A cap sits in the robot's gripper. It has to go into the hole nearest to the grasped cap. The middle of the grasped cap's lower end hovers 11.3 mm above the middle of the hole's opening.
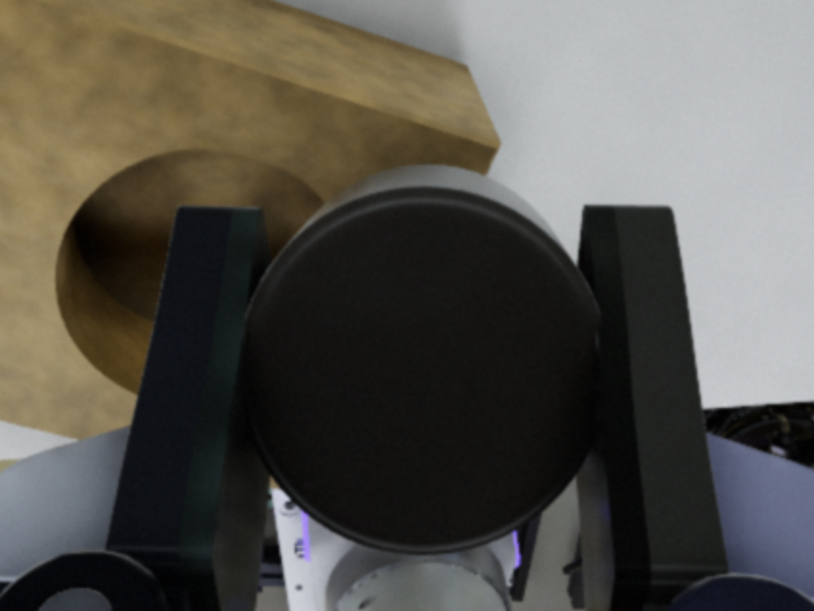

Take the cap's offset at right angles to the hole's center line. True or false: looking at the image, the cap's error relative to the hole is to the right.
True

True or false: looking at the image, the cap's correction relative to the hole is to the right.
False

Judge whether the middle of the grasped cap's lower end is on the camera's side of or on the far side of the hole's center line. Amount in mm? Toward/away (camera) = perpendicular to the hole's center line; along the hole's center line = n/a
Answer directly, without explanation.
0 mm

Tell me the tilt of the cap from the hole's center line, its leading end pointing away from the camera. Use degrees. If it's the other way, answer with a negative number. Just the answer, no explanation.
24

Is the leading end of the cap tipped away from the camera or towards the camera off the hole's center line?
Away

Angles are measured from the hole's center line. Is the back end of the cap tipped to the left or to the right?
left

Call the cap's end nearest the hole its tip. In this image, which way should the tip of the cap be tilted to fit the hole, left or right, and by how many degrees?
Left, 6 degrees

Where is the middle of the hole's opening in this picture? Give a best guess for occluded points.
(205, 285)

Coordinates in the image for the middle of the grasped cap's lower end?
(424, 319)

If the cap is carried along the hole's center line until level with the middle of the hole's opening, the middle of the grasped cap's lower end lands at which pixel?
(411, 263)

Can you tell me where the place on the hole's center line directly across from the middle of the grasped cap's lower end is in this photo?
(202, 343)
